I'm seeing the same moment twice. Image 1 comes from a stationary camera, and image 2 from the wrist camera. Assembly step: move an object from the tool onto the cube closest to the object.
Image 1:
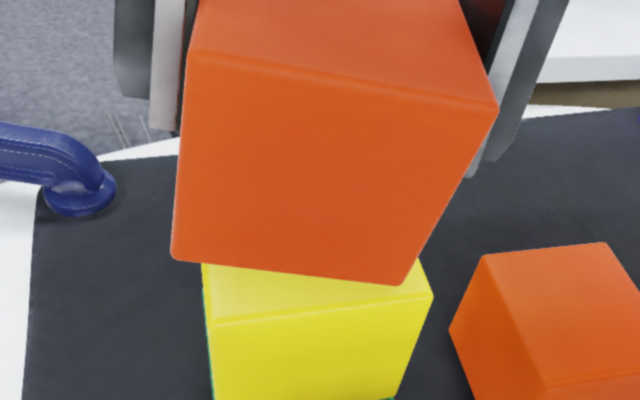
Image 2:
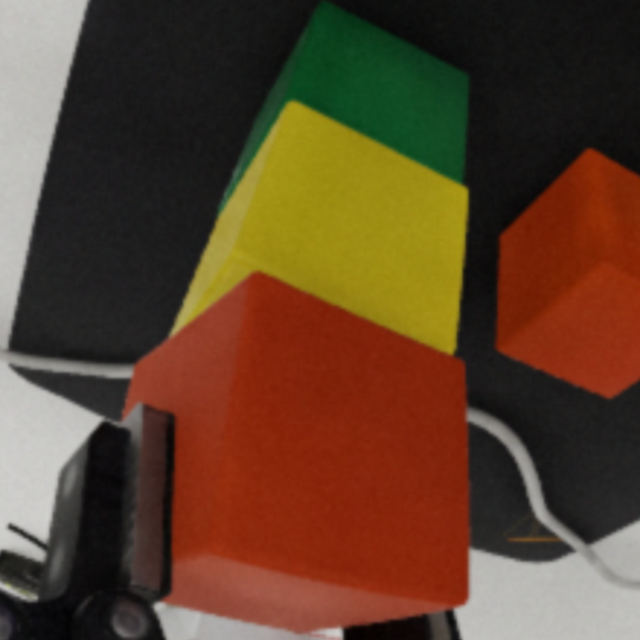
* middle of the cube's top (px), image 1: (304, 223)
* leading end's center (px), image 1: (290, 192)
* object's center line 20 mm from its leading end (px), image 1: (308, 128)
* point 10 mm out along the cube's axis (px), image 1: (307, 194)
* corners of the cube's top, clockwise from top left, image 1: (191, 161), (375, 146), (437, 296), (207, 328)
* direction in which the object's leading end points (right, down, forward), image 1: [-0.23, 0.68, 0.70]
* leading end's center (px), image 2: (293, 364)
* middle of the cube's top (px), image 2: (295, 363)
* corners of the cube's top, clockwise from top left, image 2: (231, 253), (458, 355), (343, 443), (157, 364)
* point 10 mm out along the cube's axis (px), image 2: (285, 402)
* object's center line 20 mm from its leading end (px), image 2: (283, 454)
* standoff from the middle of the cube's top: 5 mm
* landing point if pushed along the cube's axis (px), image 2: (298, 346)
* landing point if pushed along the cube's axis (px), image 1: (289, 205)
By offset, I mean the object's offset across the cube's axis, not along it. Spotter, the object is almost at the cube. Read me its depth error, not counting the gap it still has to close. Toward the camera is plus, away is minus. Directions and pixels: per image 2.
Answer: +7 mm
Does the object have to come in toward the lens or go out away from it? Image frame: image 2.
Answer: out
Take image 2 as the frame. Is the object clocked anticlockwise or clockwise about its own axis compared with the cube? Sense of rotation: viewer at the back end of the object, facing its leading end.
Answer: clockwise
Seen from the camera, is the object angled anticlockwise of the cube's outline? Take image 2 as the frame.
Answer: No
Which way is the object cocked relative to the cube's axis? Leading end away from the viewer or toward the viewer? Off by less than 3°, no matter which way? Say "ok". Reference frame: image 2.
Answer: toward
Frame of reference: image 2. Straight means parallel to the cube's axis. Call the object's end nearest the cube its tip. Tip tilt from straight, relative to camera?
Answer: 4° toward the camera.
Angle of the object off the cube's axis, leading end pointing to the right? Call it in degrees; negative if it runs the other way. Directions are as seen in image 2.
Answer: -8
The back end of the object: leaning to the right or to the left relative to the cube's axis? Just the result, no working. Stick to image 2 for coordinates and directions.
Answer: right
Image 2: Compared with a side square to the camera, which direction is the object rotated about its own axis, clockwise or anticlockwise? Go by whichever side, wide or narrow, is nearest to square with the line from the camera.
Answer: clockwise
